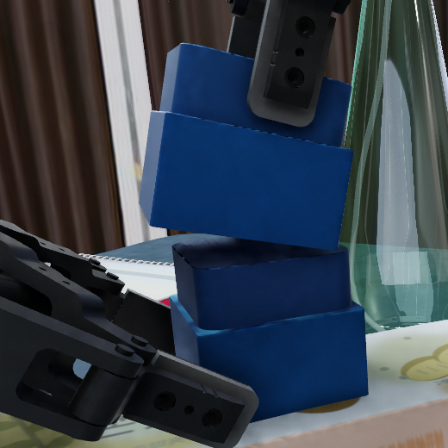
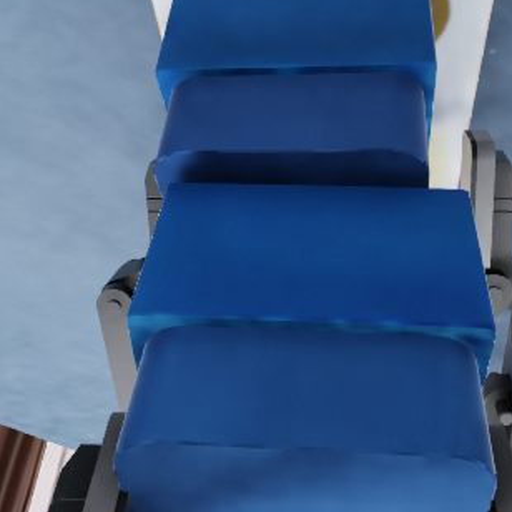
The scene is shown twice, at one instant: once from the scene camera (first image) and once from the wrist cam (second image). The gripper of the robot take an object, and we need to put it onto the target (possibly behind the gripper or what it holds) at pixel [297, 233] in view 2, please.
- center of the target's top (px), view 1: (258, 246)
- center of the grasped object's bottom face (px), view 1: (233, 225)
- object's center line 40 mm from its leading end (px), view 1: (249, 121)
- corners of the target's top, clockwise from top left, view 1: (167, 242), (305, 228), (356, 250), (195, 271)
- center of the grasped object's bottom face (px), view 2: (315, 292)
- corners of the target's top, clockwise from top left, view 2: (143, 152), (433, 148), (419, 298), (197, 296)
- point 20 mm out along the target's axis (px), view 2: (292, 309)
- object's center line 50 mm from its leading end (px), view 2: (306, 493)
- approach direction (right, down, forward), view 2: [0.06, -0.78, 0.62]
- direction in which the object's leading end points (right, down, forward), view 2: [0.06, -0.61, 0.79]
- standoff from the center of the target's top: 10.0 mm
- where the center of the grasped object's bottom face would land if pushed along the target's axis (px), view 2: (317, 256)
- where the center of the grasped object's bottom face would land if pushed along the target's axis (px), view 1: (236, 251)
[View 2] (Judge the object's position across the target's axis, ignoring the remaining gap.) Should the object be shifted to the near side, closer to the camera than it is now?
Yes
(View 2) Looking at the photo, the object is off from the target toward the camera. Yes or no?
No
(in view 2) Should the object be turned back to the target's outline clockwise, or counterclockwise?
counterclockwise
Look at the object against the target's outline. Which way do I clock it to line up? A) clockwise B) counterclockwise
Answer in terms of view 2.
B
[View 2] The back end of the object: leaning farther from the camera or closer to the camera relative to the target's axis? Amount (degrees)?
closer, 13 deg
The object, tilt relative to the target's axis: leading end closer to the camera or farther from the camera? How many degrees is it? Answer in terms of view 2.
farther, 13 deg
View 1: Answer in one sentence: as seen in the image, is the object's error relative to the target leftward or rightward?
Its error is leftward.
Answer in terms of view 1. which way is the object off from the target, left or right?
left
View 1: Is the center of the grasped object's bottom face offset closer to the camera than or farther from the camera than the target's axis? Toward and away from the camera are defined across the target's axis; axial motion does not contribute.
closer
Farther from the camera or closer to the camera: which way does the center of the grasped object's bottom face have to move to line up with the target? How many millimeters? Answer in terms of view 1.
farther, 6.3 mm
